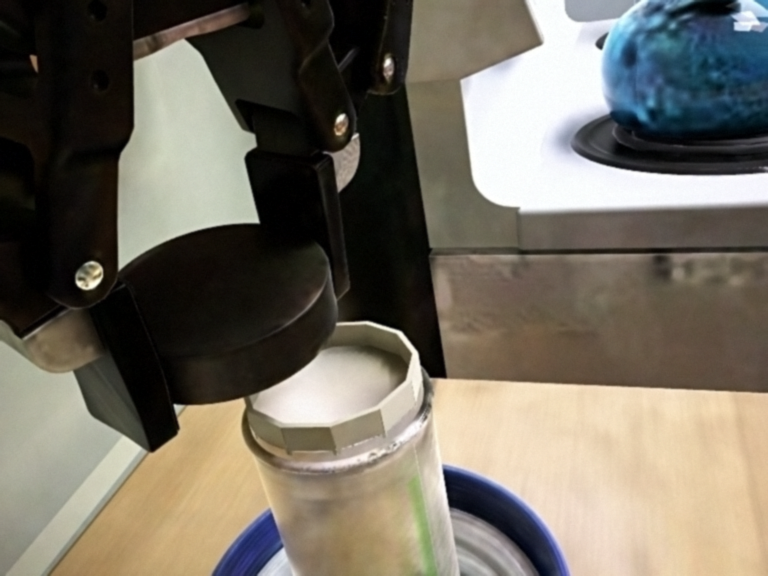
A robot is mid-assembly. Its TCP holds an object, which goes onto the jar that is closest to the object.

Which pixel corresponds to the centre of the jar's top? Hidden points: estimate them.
(329, 368)

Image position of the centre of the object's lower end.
(226, 325)

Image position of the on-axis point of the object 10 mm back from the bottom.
(215, 289)

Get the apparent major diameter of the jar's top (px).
180

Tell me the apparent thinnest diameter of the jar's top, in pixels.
99

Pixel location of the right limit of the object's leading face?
(335, 297)

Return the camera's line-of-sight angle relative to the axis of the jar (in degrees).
56

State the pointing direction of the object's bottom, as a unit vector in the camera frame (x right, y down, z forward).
[0.10, 0.81, 0.58]

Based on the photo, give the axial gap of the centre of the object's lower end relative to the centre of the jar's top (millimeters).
20.3

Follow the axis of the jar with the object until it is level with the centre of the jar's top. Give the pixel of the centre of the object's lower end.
(249, 398)

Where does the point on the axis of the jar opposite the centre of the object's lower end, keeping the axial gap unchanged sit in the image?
(311, 297)

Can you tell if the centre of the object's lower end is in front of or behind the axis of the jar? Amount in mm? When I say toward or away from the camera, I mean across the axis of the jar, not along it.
2.2 mm in front

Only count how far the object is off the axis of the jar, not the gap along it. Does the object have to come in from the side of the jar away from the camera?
No

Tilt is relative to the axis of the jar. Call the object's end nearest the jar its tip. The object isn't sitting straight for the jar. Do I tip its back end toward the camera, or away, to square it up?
Away

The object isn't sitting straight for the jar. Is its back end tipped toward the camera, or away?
Toward

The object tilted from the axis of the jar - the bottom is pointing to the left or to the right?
left
